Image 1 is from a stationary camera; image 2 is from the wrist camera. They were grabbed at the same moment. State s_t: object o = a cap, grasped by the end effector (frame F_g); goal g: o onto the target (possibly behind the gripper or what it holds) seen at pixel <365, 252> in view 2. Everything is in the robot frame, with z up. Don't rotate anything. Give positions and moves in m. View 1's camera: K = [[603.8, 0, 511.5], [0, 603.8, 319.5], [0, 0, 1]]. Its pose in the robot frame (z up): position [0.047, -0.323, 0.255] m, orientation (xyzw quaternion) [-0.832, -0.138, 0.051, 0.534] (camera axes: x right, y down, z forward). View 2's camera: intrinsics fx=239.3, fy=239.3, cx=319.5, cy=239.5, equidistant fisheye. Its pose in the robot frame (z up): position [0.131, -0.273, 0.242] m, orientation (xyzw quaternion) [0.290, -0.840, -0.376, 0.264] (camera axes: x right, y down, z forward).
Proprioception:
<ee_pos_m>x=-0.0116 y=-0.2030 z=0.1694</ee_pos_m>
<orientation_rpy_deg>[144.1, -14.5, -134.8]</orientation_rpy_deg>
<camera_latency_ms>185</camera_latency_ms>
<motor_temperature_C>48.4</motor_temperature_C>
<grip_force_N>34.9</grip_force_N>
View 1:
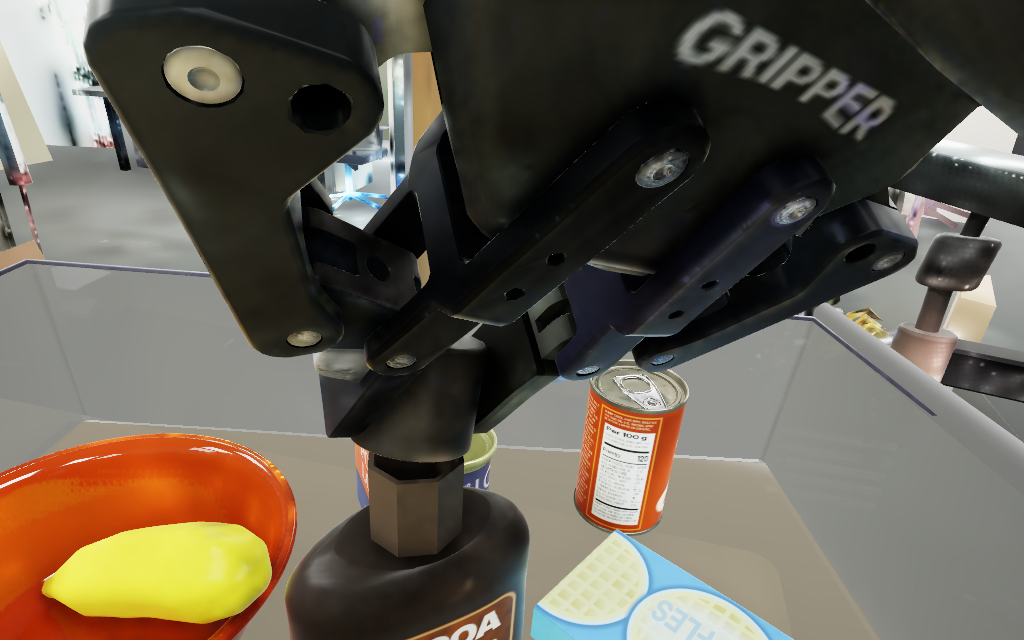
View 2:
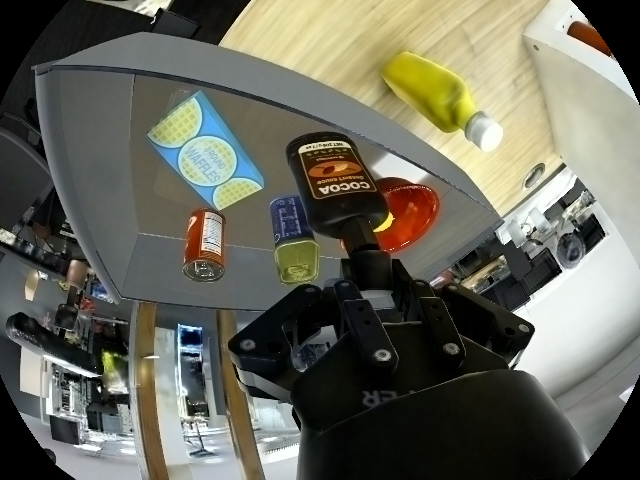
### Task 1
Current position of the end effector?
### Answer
x=-0.0116 y=-0.2030 z=0.1694
